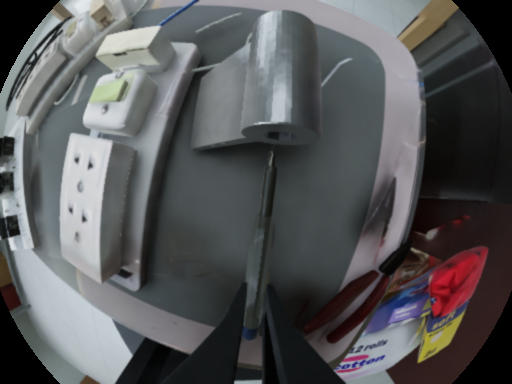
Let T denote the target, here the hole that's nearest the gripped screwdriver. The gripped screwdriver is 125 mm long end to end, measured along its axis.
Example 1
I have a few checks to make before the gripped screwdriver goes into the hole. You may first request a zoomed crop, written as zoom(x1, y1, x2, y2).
zoom(200, 120, 330, 250)
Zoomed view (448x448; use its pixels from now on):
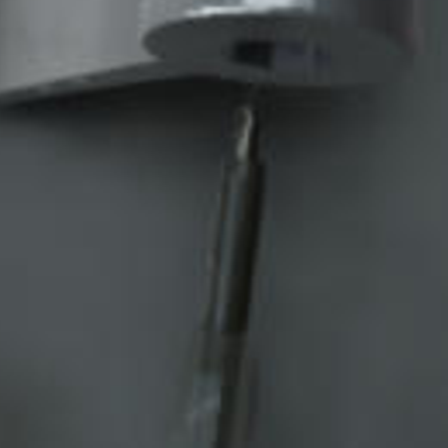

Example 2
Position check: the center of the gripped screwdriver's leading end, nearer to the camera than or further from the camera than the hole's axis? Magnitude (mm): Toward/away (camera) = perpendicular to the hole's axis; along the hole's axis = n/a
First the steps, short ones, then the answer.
Leading end at (252, 94), hole at (278, 55)
Gap along the axis ≈ 3.7 mm
Pushed straight in, it lands at (254, 65)
Its miss has a component of 11.1 px further from the camera
Scale that way ≈ 2.04 px/mm
Offset = 11.1 / 2.04 = 5.4 mm
Final answer: 5.4 mm further

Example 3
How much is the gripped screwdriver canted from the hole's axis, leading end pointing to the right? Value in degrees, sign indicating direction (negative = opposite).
+2

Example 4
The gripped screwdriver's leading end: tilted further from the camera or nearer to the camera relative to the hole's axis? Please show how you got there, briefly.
If it were straight, the gripped screwdriver would be seen about 79° from end-on
It's seen about 90° from end-on
Its rear end leans 90 - 79 = 11° further from the camera, so its leading end points nearer to the camera
Final answer: Nearer
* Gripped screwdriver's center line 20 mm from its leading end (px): (234, 252)
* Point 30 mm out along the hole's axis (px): (258, 317)
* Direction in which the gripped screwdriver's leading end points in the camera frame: [0.10, -0.97, -0.24]
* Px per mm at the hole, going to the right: 8.7
